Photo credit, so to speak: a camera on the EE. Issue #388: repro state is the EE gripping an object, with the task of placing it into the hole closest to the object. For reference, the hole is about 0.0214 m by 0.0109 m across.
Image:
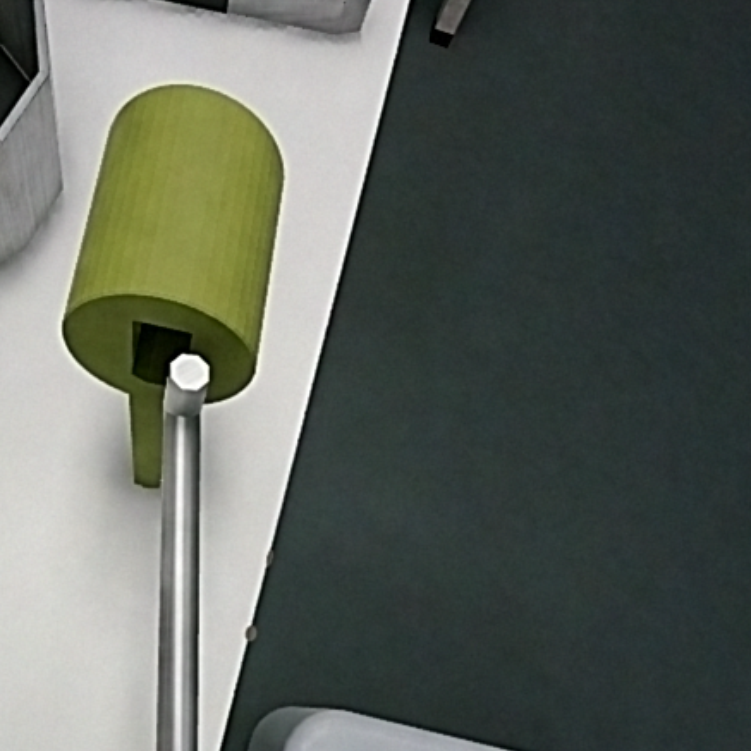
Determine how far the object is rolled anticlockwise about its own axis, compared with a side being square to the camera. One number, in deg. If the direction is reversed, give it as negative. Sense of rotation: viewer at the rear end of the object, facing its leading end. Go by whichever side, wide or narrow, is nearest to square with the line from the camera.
-5
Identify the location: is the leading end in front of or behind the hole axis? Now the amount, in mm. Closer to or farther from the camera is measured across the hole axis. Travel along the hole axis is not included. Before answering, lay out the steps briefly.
Leading end at x=185, y=378, hole at x=159, y=358
Gap along the axis ≈ 5.7 mm
Pushed straight in, it lands at x=189, y=352
Its miss has a component of 12.7 px toward the viewer
Scale that way ≈ 2.77 px/mm
Offset = 12.7 / 2.77 = 4.6 mm
Final answer: 4.6 mm in front
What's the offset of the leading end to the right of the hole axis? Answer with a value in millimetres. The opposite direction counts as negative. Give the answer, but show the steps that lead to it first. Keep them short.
Leading end at x=185, y=378, hole at x=159, y=358
Gap along the axis ≈ 5.7 mm
Pushed straight in, it lands at x=189, y=352
Its miss has a component of 28.7 px to the right
Scale that way ≈ 5.21 px/mm
Offset = 28.7 / 5.21 = 5.5 mm
Final answer: 5.5
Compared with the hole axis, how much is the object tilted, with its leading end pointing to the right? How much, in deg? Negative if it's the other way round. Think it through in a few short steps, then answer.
Leading end at x=185, y=378
50 mm back along its center line: x=181, y=645
If it were straight, that would be at x=137, y=641
The difference has a component of 44.0 px to the right
At about 5.93 px/mm, that's 44.0 / 5.93 = 7.4 mm
Its rear end leans asin(7.4 / 50) = 9° that way, so its leading end points to the left
Final answer: -9
